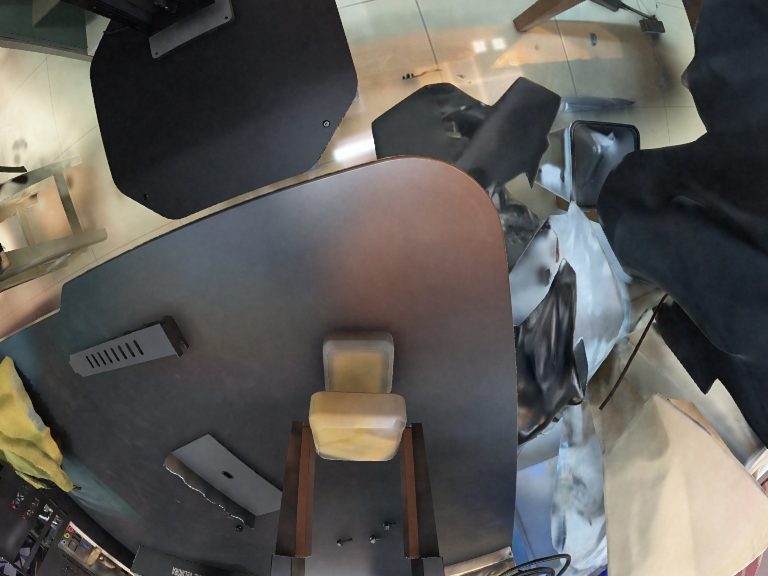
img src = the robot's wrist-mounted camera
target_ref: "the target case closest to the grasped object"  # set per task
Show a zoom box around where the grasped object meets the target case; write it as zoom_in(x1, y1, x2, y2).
zoom_in(250, 310, 430, 490)
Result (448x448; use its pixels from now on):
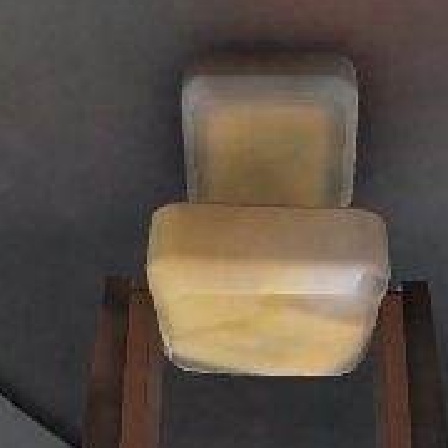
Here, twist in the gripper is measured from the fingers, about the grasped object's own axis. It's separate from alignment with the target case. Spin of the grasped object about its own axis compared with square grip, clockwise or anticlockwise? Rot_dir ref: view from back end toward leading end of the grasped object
Clockwise
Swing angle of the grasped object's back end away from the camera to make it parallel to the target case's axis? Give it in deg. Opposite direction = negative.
-15.9
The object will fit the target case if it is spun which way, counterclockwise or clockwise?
counterclockwise
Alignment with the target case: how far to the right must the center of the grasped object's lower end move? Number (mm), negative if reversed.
0.2
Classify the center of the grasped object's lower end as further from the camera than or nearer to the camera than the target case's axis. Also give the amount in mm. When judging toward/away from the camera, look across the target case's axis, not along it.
Nearer, 6.4 mm
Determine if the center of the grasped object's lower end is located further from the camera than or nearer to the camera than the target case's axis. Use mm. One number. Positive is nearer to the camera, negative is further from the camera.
6.4
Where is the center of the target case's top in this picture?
(269, 160)
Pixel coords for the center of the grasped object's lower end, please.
(266, 262)
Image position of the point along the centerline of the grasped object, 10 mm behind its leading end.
(266, 319)
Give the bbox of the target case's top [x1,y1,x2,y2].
[187, 93, 351, 219]
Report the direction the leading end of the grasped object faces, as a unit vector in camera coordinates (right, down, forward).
[-0.04, -0.62, 0.78]
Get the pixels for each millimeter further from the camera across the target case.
4.1
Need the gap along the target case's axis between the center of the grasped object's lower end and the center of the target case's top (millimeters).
35.0 mm
